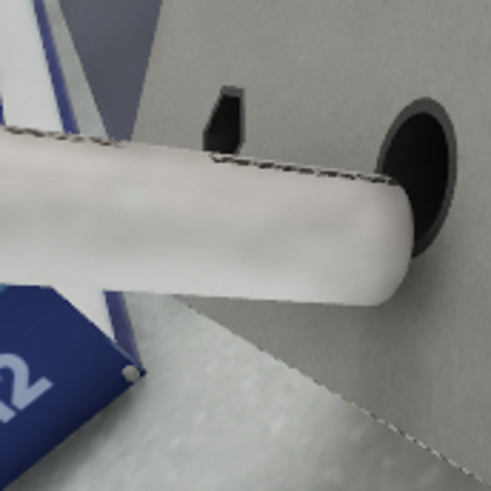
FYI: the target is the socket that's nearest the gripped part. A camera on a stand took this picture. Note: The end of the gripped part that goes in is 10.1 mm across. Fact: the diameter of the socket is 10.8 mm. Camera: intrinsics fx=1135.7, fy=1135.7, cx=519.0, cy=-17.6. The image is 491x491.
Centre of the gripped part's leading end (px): [385, 240]
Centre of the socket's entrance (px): [412, 177]
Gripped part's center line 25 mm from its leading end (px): [66, 209]
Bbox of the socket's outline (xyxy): [379, 112, 448, 244]
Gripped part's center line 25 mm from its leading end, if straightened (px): [67, 203]
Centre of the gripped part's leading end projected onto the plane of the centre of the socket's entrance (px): [406, 243]

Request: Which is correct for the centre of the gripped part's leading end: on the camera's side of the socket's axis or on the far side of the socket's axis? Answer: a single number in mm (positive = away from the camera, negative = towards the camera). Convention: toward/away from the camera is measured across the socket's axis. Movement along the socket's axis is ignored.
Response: -0.6

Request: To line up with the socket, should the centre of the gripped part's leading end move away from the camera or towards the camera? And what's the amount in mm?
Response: Away, 0.6 mm
